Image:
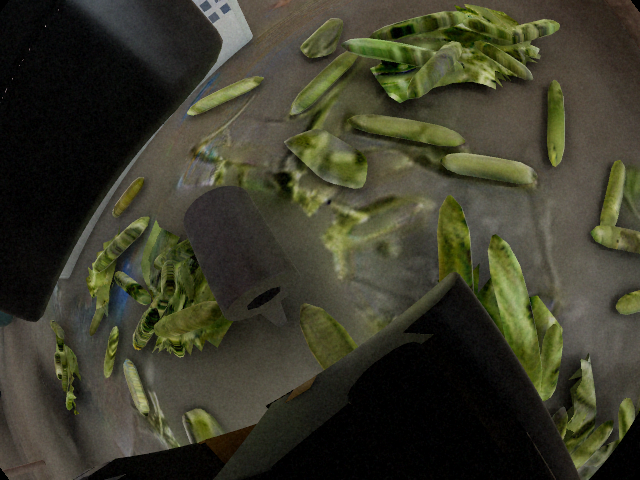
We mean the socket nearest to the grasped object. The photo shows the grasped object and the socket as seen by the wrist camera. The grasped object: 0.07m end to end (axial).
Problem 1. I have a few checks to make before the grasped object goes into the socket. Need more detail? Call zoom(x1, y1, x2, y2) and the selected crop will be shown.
zoom(210, 210, 370, 370)
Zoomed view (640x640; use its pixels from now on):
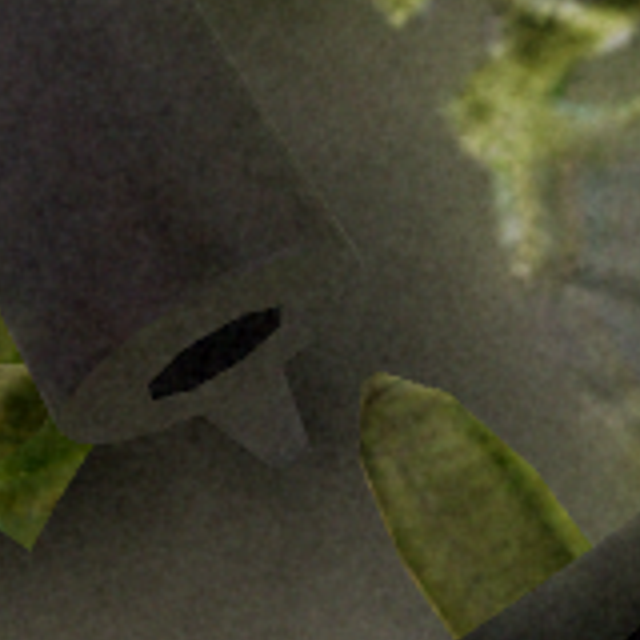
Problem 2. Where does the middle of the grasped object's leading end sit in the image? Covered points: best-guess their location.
(370, 378)
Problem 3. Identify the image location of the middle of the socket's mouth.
(215, 354)
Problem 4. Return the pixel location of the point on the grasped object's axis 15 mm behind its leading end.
(473, 526)
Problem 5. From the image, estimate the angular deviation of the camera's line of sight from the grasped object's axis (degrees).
79
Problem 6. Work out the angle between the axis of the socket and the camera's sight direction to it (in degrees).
73
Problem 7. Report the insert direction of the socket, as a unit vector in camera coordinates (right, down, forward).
[-0.55, -0.75, 0.36]
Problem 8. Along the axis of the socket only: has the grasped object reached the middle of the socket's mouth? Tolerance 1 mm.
no
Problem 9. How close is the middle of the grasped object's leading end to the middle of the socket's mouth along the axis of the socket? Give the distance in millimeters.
9.6 mm
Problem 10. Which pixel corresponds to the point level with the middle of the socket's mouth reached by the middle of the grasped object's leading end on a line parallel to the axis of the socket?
(310, 286)
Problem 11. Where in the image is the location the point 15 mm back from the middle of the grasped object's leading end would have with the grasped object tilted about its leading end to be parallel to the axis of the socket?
(470, 528)
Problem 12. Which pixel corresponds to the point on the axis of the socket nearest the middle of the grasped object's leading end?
(271, 446)
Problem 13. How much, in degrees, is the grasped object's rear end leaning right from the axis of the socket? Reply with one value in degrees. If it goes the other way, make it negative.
1
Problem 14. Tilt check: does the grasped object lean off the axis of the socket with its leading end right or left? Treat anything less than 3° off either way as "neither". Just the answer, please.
neither
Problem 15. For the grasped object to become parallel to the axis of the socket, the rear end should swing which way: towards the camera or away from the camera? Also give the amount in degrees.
1° towards
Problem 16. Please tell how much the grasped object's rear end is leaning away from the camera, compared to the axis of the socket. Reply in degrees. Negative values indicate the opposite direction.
1
